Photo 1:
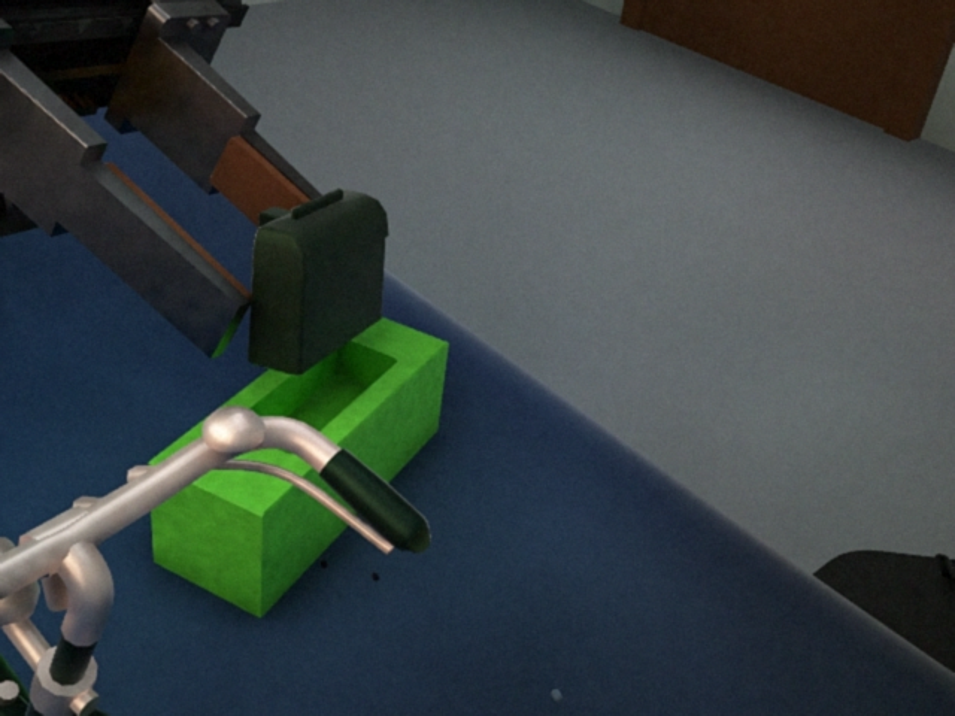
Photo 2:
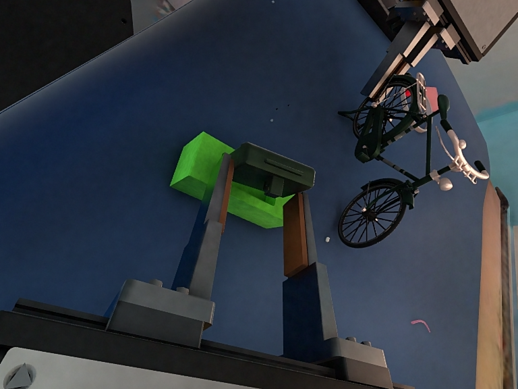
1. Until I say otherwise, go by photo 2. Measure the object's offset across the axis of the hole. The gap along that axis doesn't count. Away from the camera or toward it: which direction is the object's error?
Toward the camera.
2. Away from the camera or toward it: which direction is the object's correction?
Away from the camera.
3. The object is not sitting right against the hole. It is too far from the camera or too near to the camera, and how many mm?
Too near to the camera, by 4 mm.
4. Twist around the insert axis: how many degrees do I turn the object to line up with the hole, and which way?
5°, clockwise
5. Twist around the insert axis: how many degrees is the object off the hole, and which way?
5°, counterclockwise
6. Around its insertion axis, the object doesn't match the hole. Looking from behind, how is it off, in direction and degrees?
Counter-clockwise by 5°
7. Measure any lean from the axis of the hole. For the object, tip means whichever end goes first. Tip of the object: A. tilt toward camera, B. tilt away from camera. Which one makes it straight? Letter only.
A
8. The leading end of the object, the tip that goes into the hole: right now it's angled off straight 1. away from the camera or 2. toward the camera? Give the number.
1
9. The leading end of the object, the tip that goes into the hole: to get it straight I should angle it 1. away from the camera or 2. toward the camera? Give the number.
2
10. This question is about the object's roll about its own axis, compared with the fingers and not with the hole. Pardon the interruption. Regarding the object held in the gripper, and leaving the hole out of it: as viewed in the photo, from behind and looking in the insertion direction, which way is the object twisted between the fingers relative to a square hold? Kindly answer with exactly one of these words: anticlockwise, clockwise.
anticlockwise
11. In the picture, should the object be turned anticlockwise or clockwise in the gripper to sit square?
clockwise
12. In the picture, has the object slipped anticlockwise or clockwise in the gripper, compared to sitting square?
anticlockwise
